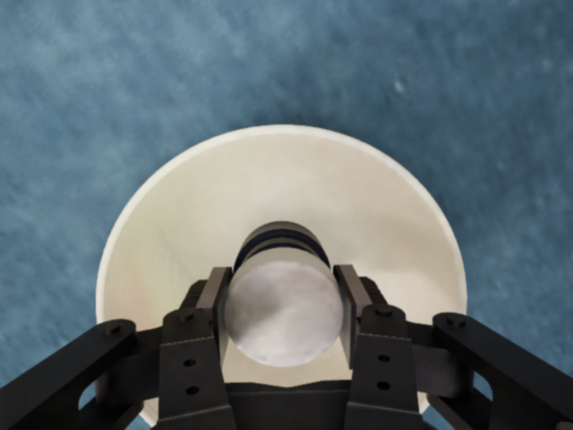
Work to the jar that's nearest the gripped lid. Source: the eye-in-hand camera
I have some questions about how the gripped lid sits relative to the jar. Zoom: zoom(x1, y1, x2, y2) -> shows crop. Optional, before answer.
zoom(180, 180, 380, 380)
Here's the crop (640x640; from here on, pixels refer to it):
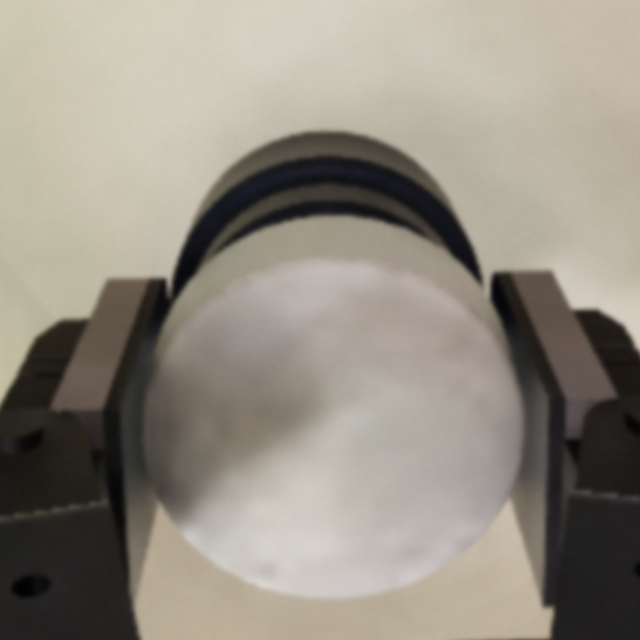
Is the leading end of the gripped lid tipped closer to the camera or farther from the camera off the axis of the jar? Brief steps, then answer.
If it were straight, the gripped lid would be seen about 22° from end-on
It's seen about 29° from end-on
Its tail end leans 29 - 22 = 7° farther from the camera, so its leading end points closer to the camera
Answer: closer
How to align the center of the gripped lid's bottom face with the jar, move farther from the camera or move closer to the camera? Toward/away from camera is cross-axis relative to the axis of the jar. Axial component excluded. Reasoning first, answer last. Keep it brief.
Leading end at [332, 379], jar at [329, 347]
Gap along the axis ≈ 5.6 mm
Pushed straight on, it lands at [331, 361]
Its miss has a component of 13.4 px farther from the camera
Scale that way ≈ 8.15 px/mm
Offset = 13.4 / 8.15 = 1.6 mm
Answer: closer
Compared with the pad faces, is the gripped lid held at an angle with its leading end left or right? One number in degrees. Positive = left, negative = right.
0
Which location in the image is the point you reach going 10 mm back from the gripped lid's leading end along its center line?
[334, 426]
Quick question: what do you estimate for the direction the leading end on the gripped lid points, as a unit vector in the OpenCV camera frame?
[-0.03, -0.29, 0.96]
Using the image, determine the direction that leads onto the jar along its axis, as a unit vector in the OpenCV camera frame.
[-0.03, -0.18, 0.98]
